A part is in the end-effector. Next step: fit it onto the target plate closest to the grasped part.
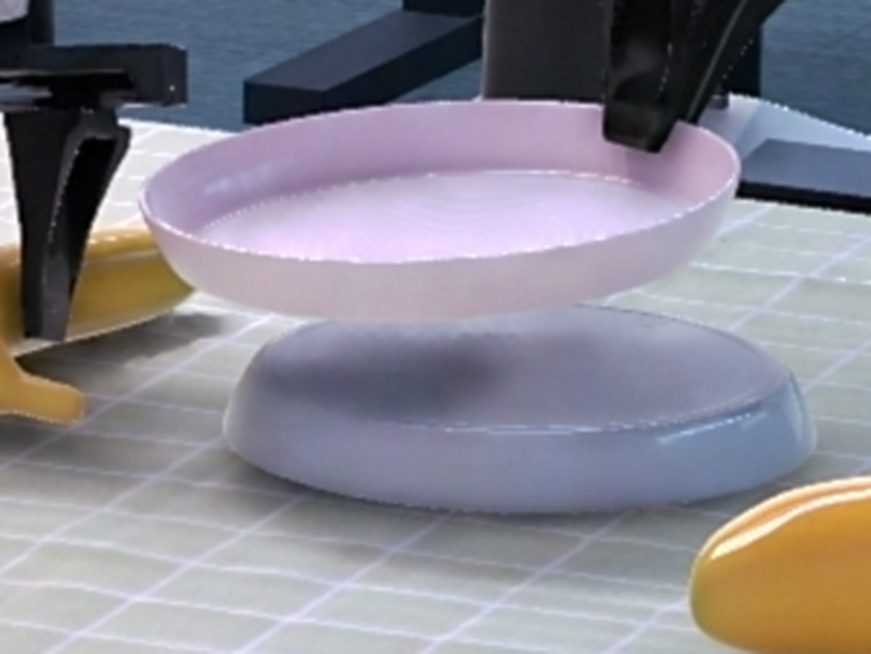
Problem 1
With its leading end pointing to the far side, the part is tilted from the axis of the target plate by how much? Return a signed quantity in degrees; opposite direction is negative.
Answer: 2
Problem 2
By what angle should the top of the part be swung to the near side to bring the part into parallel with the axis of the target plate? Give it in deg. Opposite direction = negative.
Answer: -2
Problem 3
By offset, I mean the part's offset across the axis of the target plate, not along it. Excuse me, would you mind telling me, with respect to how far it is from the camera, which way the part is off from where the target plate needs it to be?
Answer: Too near the camera
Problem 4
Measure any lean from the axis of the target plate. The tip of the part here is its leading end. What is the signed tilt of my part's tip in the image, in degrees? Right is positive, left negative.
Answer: 4°
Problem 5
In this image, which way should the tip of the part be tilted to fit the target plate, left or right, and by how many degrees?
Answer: Left, 4 degrees
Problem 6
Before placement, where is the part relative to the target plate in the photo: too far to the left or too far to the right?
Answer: It's too far to the left.
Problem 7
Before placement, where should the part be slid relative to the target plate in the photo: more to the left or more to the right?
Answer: It should be slid more to the right.
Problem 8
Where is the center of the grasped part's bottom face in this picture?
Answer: (444, 248)
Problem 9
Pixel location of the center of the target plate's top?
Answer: (521, 362)
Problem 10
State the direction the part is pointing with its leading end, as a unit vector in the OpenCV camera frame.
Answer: [0.04, 0.95, 0.30]
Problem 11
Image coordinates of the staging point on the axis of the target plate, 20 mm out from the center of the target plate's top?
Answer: (523, 300)
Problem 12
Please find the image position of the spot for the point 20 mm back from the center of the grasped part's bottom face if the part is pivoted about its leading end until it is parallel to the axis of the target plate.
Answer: (445, 184)
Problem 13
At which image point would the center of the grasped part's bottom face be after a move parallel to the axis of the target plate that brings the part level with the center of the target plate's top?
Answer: (441, 374)
